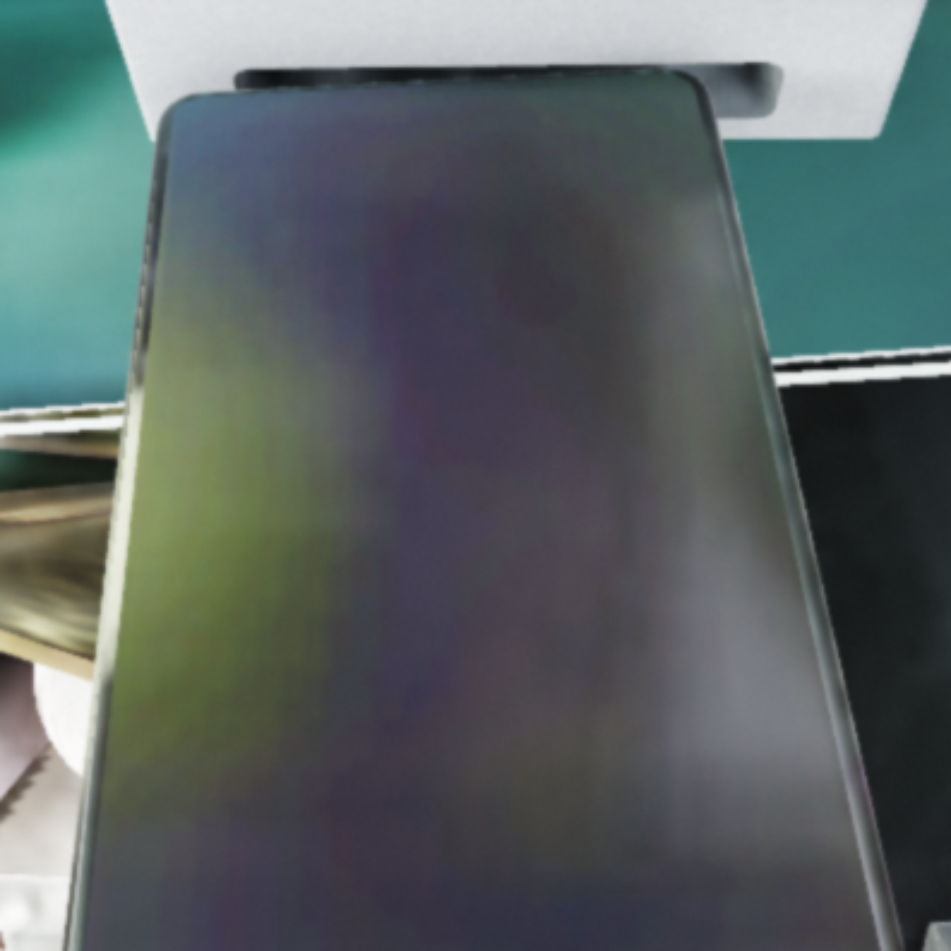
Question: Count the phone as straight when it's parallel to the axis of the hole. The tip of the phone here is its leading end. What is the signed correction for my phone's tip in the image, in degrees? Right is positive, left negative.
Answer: 4°
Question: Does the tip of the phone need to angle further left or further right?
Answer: Further right
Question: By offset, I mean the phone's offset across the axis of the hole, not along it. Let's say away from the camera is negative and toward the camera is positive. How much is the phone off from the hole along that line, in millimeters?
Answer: +2 mm
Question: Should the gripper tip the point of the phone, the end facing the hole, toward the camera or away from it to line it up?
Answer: Toward the camera
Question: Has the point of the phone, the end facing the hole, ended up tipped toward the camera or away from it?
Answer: Away from it
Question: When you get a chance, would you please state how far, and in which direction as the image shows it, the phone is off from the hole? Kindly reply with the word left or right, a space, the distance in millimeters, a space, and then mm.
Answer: left 10 mm
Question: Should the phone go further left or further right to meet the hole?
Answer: right
